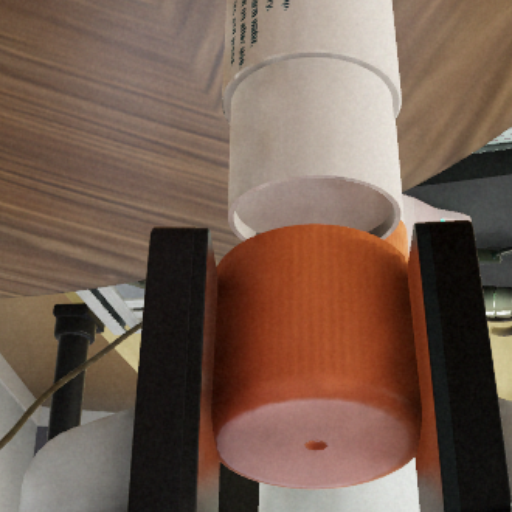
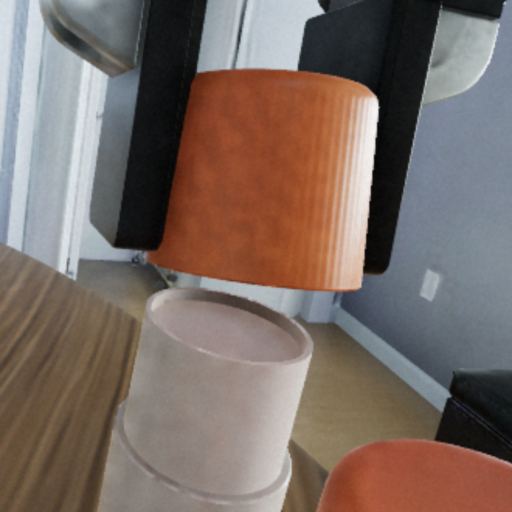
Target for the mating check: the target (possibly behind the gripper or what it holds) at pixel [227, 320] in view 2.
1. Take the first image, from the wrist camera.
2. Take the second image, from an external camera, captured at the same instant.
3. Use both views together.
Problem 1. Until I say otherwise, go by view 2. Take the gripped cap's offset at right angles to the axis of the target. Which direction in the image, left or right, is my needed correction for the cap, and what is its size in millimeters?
Left, 1 mm
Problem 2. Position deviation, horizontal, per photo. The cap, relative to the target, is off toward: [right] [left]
Right
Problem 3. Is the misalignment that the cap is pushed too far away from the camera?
No
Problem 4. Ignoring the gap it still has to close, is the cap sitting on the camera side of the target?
Yes
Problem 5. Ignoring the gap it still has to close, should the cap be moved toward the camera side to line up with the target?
No
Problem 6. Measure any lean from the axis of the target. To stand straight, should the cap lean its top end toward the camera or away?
toward
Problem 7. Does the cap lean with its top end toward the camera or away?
away
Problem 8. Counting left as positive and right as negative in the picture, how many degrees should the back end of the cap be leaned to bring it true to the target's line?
-7°
